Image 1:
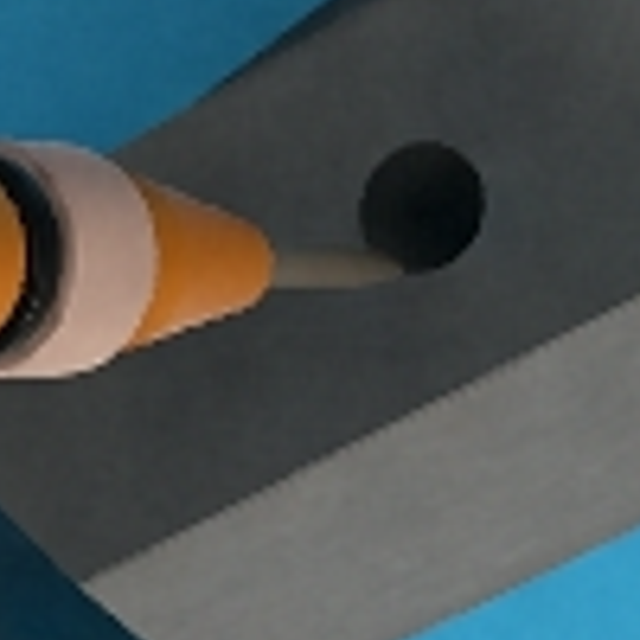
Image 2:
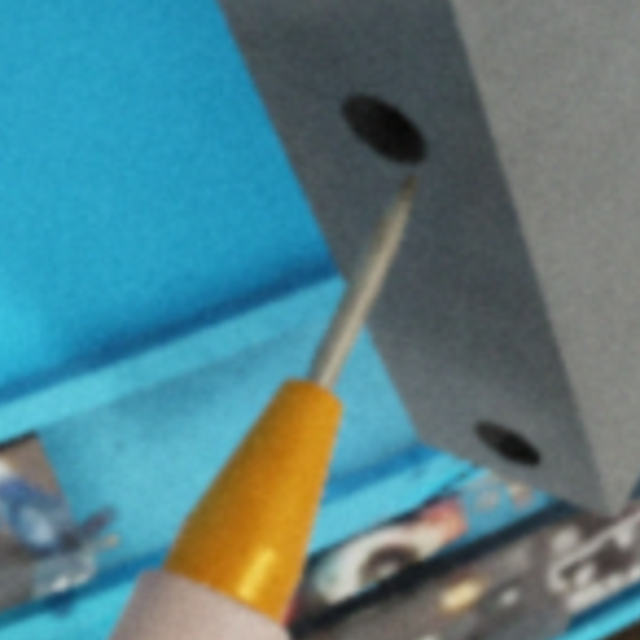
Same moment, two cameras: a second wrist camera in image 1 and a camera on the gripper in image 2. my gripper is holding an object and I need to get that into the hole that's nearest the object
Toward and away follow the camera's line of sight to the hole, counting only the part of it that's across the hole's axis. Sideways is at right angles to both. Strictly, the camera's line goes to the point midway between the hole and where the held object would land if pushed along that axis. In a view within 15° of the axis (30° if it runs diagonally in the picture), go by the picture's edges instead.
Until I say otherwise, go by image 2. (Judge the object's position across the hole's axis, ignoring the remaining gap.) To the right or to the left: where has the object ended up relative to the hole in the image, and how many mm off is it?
To the right, 3.7 mm

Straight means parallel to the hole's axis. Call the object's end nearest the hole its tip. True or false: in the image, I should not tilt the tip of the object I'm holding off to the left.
True

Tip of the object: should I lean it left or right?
Right.
